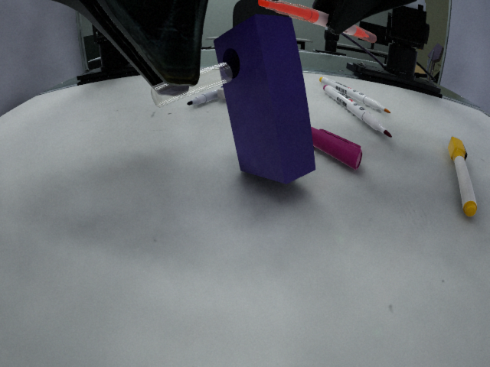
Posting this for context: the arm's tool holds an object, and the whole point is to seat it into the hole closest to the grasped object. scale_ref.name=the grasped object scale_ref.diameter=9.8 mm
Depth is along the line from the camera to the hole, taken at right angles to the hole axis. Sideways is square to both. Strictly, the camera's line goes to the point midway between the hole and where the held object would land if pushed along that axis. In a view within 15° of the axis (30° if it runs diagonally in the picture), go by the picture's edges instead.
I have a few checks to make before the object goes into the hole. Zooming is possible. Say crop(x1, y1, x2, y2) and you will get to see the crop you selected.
crop(140, 10, 260, 130)
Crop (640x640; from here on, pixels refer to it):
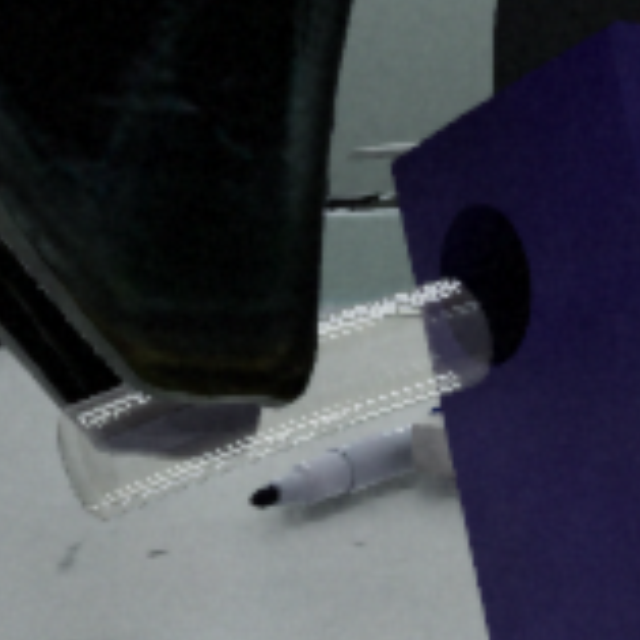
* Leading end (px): (456, 333)
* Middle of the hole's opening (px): (483, 284)
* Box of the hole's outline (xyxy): [439, 203, 531, 366]
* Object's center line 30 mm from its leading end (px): (138, 443)
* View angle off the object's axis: 57 degrees
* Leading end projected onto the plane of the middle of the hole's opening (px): (474, 330)
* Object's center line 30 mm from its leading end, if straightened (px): (119, 394)
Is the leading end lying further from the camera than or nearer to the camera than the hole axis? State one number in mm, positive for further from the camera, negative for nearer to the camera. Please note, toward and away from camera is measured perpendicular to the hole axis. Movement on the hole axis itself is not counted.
2
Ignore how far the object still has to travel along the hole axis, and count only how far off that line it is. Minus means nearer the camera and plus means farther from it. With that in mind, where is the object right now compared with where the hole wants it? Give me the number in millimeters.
+2 mm
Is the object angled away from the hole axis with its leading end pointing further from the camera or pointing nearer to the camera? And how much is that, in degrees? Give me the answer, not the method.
Further, 3 degrees
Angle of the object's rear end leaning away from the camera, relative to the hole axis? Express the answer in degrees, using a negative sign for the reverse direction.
-3
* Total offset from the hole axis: 4 mm
